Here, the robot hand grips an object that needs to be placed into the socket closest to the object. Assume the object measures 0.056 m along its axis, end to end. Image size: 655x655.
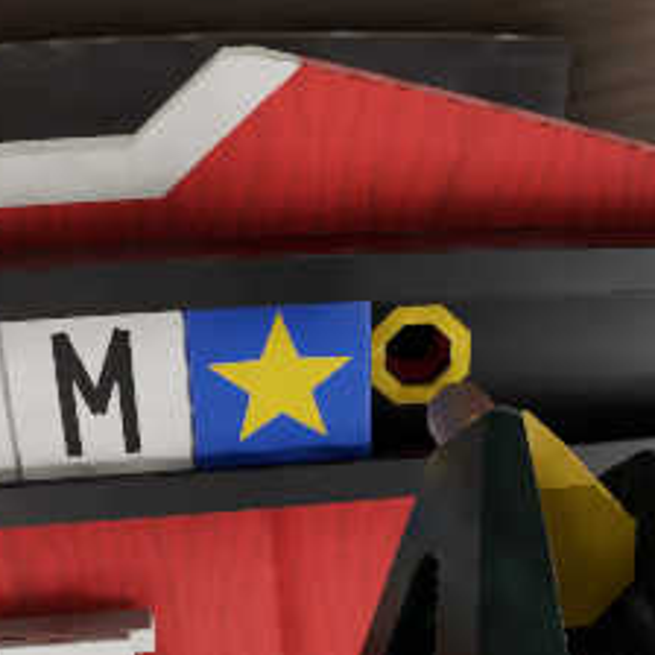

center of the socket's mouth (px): x=418, y=355
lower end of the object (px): x=454, y=407
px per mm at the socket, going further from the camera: 5.3
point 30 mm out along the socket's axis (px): x=453, y=437
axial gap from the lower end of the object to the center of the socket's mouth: 27.6 mm
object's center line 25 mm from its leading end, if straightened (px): x=494, y=493
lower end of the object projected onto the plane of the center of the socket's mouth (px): x=422, y=335
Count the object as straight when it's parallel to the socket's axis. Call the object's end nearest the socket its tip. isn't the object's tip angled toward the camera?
no
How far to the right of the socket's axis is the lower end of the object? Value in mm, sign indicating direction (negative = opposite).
2.0
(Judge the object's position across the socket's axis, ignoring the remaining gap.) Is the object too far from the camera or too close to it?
Too close to the camera, by 3.3 mm.
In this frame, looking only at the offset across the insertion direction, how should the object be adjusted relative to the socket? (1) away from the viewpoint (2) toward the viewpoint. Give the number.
1
